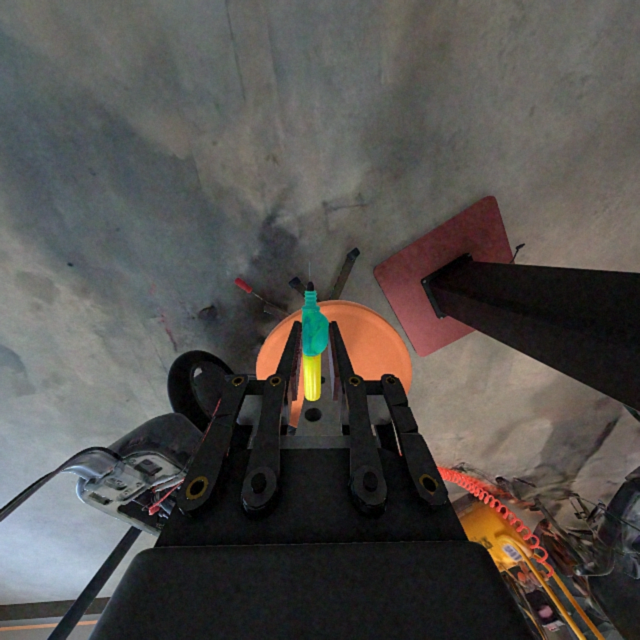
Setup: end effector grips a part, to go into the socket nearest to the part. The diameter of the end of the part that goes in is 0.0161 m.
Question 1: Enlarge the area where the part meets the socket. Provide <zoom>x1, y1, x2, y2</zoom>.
<zoom>240, 350, 380, 490</zoom>
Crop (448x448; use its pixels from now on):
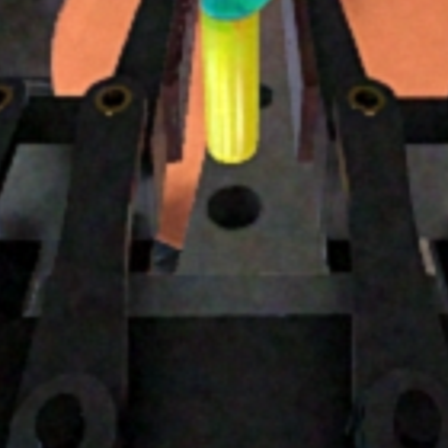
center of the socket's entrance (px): (234, 206)
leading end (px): (232, 153)
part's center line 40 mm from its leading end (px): (230, 37)
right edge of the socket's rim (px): (261, 205)
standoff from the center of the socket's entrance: 34.6 mm
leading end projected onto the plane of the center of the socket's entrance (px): (236, 237)
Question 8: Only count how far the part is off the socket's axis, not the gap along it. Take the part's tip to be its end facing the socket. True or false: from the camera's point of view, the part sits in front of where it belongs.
True
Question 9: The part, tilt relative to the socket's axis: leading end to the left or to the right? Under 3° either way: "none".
none
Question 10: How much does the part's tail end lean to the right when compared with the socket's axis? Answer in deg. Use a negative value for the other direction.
0.9
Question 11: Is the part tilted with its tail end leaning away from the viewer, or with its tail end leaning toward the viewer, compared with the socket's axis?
away
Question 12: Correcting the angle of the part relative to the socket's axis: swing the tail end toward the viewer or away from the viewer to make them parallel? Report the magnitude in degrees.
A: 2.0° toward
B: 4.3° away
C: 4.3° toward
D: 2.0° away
C
